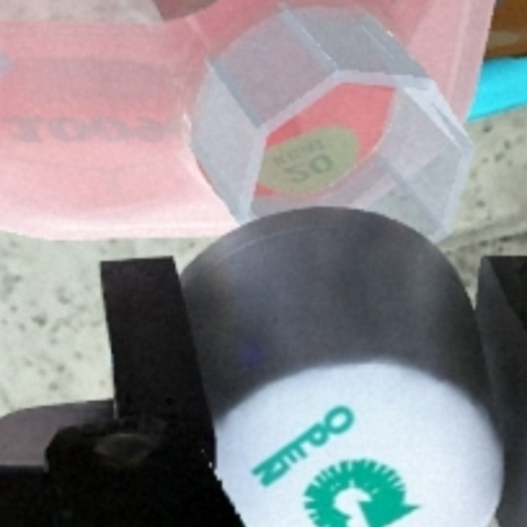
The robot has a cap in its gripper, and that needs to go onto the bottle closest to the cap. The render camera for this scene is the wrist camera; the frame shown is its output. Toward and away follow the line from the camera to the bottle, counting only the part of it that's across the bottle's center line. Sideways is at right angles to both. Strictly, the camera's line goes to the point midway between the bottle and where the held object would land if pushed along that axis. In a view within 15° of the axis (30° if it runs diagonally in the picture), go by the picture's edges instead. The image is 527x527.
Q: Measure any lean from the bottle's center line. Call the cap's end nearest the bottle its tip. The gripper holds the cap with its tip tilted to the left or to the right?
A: The tip is tilted to the right.
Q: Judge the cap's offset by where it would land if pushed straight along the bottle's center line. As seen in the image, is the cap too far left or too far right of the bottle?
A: Too far left
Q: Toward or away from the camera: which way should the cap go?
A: Toward the camera
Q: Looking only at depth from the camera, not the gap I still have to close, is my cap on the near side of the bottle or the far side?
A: It's on the far side.
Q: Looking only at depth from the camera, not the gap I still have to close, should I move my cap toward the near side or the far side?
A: Toward the near side.
